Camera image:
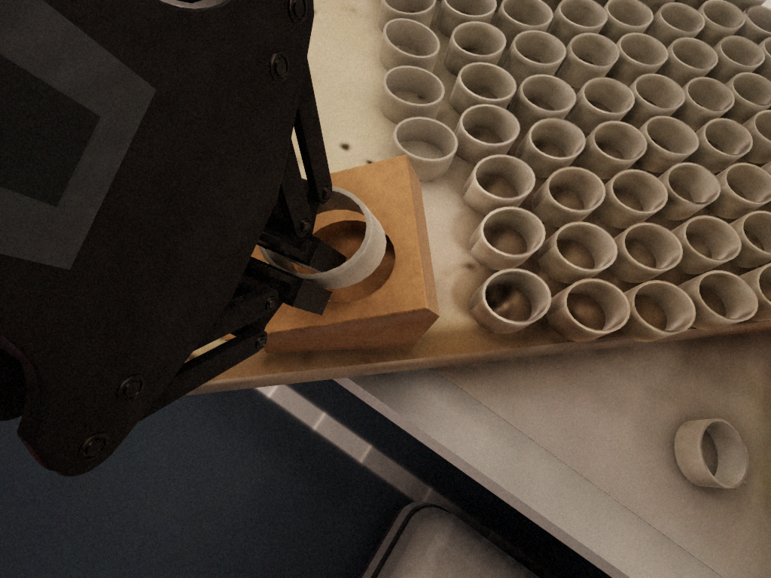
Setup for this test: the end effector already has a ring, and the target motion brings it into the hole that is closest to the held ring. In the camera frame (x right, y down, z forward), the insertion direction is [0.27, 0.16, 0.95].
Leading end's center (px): [334, 246]
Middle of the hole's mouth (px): [344, 260]
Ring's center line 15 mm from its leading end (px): [316, 233]
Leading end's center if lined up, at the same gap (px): [335, 254]
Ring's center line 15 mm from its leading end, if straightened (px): [315, 234]
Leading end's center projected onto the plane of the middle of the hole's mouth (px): [344, 253]
